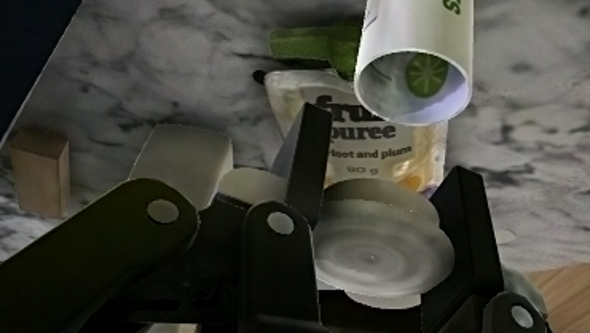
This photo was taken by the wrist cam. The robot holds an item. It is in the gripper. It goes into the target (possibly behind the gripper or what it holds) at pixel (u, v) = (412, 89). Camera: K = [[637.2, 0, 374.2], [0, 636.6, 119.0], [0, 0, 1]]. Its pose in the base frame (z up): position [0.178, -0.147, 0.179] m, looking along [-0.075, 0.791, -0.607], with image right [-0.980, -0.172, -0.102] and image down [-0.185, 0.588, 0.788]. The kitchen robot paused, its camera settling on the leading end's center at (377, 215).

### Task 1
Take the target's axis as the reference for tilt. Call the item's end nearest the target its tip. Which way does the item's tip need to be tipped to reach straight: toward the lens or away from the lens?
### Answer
Toward the lens, by 4°.
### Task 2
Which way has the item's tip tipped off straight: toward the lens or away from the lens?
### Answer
Away from the lens, by 4°.
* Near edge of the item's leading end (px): (379, 179)
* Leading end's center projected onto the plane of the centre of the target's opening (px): (391, 92)
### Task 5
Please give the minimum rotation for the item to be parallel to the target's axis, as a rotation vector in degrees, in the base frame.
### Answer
[-3, -3, 0]
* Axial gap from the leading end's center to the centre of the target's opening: 36 mm
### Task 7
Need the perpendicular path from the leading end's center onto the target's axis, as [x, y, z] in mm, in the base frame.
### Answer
[-4.9, -2.8, 0.0]
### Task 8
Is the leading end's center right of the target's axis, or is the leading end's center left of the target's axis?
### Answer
Left
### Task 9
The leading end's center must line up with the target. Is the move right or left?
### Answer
Right
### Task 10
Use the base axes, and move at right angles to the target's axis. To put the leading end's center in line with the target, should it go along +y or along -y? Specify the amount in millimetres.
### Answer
-y, 3 mm
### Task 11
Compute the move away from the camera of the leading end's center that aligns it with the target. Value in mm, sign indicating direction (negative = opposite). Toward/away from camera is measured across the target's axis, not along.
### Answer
-2
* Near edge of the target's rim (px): (417, 51)
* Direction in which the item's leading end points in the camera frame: [0.15, -0.74, 0.65]
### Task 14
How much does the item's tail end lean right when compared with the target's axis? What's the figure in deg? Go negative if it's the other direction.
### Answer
-3
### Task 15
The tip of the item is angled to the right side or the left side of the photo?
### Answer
It is angled to the right side.
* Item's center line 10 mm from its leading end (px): (370, 255)
